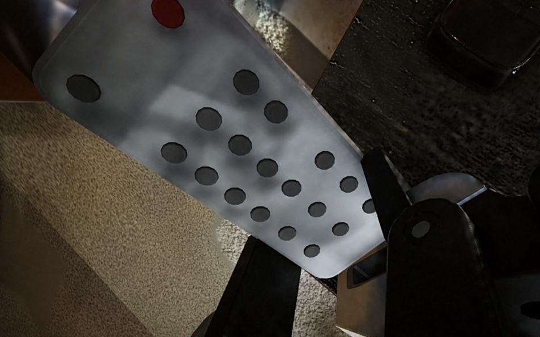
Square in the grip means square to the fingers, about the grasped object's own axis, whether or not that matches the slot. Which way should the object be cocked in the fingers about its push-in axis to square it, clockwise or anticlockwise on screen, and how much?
clockwise, 6°
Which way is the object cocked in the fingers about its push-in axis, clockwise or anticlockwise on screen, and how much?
anticlockwise, 6°
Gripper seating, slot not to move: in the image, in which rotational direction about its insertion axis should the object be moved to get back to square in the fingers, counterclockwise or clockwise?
Clockwise
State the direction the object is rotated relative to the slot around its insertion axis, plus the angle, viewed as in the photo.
counterclockwise, 11°
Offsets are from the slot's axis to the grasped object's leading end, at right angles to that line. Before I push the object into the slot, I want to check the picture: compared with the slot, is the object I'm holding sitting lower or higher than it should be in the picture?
lower
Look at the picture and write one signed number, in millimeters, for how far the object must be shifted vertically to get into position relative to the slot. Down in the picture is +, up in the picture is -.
-2 mm
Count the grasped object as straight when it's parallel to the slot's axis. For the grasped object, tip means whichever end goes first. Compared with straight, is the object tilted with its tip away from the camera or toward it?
It's tilted with its tip away from the camera.
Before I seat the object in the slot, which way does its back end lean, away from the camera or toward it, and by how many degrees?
Toward the camera, by 8 degrees.
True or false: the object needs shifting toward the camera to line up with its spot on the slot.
False
